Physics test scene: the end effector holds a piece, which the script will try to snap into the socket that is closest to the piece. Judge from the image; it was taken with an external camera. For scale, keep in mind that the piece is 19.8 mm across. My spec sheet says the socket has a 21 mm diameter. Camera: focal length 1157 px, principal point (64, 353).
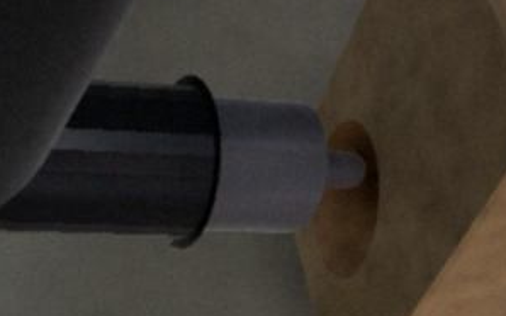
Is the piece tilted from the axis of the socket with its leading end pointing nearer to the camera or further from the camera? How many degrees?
Further, 8 degrees
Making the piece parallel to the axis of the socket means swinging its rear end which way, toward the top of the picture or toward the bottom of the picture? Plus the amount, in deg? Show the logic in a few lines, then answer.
Leading end at (362, 170)
30 mm back along its center line: (135, 160)
If it were straight, that would be at (124, 163)
The difference has a component of 3.0 px toward the top of the picture
At about 8.71 px/mm, that's 3.0 / 8.71 = 0.3 mm
Its rear end leans asin(0.3 / 30) = 1° that way, so its leading end points toward the bottom of the picture
=> Down, 1 degree
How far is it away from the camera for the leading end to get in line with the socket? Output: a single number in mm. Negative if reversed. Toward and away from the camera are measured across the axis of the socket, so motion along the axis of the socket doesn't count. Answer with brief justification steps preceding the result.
Leading end at (362, 170), socket at (344, 200)
Gap along the axis ≈ 2.5 mm
Pushed straight in, it lands at (382, 171)
Its miss has a component of 35.6 px nearer to the camera
Scale that way ≈ 3.29 px/mm
Offset = 35.6 / 3.29 = 10.8 mm
=> 10.8
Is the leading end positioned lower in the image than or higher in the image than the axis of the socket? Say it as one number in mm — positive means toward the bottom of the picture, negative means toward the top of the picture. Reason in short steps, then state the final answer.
Leading end at (362, 170), socket at (344, 200)
Gap along the axis ≈ 2.5 mm
Pushed straight in, it lands at (382, 171)
Its miss has a component of 29.9 px toward the top of the picture
Scale that way ≈ 7.92 px/mm
Offset = 29.9 / 7.92 = 3.8 mm
=> -3.8
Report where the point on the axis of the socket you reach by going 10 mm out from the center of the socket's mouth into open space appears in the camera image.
(272, 198)
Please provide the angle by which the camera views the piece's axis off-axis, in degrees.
58 degrees
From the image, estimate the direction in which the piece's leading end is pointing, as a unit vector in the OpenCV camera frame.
[0.95, -0.01, 0.31]
